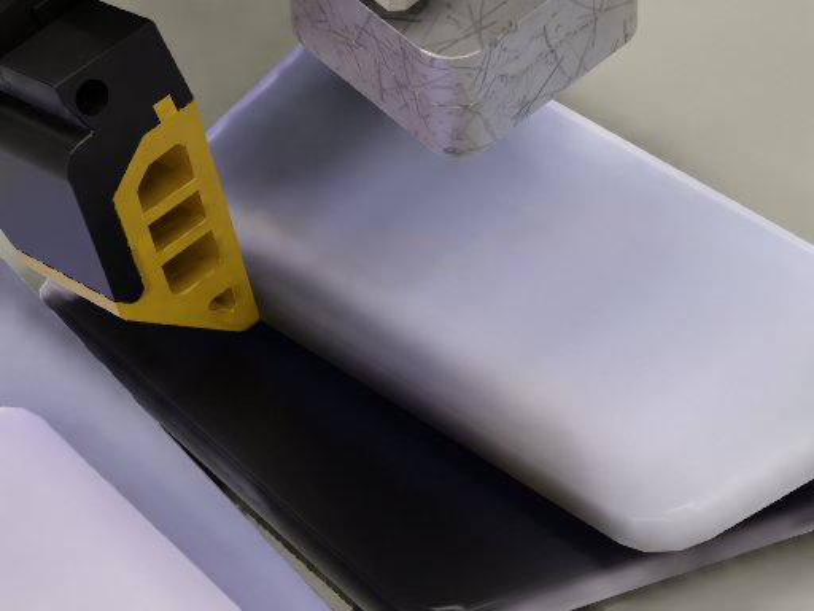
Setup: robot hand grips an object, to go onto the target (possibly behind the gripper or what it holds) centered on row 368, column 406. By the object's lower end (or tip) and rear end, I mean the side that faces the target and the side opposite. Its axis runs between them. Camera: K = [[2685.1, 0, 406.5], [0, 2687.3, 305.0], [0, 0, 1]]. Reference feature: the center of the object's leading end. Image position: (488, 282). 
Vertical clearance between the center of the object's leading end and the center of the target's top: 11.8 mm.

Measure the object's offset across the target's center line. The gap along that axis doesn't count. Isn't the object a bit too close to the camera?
No
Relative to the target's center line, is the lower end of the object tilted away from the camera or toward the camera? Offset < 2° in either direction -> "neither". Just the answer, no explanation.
Away
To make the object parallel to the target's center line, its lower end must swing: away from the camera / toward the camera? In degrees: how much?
Toward, 4°
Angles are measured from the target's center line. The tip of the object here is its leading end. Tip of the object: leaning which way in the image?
Right
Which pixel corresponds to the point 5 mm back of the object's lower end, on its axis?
(481, 260)
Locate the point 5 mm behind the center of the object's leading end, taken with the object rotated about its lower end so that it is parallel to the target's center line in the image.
(485, 258)
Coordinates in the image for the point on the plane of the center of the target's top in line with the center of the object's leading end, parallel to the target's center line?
(495, 336)
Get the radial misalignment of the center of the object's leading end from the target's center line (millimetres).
17.4 mm
